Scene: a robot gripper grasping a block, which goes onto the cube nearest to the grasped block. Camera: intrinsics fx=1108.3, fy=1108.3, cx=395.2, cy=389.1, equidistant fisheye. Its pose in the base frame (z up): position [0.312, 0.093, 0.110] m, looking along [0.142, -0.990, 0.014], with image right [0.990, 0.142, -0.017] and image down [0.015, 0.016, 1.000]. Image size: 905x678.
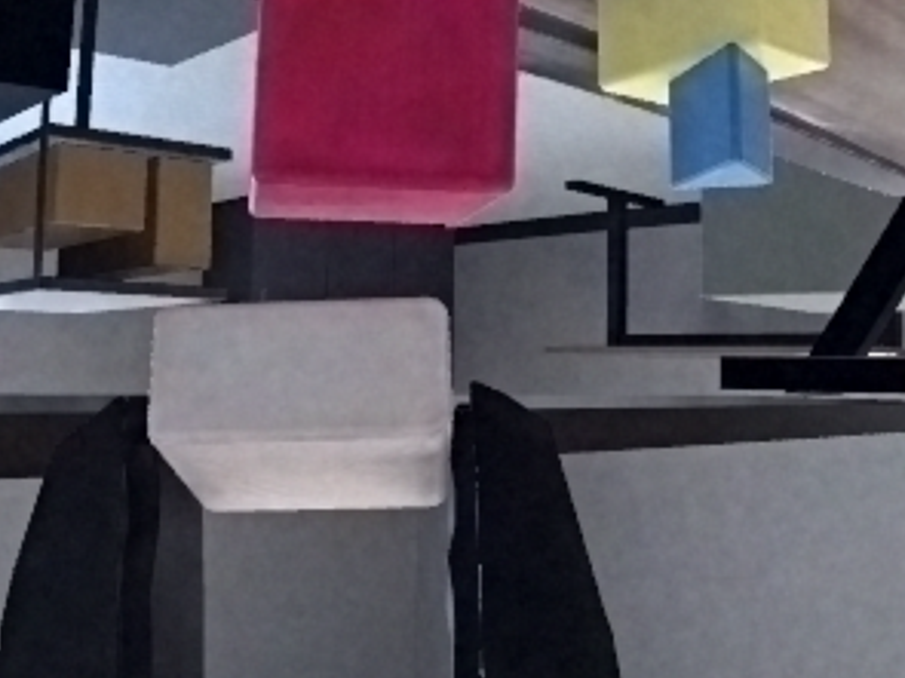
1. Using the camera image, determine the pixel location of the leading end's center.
(312, 350)

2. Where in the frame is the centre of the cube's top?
(370, 206)

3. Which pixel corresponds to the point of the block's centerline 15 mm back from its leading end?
(311, 477)

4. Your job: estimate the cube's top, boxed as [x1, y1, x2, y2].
[248, 182, 518, 227]

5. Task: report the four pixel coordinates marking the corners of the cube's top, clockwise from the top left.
(251, 182), (518, 192), (463, 227), (248, 220)

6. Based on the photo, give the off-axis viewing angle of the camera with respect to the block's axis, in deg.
68°

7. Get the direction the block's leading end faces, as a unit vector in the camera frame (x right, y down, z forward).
[-0.02, -0.94, 0.34]

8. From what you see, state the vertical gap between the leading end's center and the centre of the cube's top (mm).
18.0 mm

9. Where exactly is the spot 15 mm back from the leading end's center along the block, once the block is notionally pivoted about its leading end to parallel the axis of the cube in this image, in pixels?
(310, 481)

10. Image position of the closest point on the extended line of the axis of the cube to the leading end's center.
(367, 353)

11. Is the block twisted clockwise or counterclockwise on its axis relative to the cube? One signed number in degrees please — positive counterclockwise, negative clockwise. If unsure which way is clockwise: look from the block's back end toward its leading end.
10

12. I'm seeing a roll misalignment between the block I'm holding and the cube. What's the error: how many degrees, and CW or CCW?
10° CCW

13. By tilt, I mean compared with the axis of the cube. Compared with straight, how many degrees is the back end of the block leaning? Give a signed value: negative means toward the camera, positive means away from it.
-21°

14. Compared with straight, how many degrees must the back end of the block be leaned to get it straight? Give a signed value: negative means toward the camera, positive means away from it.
+21°

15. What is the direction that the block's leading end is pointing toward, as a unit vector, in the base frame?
[0.02, -0.36, -0.93]

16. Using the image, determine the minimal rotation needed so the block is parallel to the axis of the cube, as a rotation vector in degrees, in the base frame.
[21, 1, 0]

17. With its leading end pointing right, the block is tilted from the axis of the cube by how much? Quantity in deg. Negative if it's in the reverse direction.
-1

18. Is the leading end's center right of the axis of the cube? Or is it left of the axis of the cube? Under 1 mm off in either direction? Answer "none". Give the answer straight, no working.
left

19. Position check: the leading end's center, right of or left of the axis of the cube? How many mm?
left, 6.6 mm

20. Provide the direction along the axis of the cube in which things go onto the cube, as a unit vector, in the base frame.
[0.00, 0.00, -1.00]

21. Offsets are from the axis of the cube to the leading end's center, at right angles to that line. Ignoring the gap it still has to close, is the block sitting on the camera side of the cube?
Yes

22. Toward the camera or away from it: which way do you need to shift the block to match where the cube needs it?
Away

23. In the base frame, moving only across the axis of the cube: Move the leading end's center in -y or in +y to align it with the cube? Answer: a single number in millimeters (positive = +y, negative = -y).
-7.7

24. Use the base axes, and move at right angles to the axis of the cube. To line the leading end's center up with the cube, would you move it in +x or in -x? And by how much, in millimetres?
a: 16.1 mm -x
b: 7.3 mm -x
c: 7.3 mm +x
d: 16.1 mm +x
c

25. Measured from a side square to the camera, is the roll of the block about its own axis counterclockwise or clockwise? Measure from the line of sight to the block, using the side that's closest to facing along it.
counterclockwise
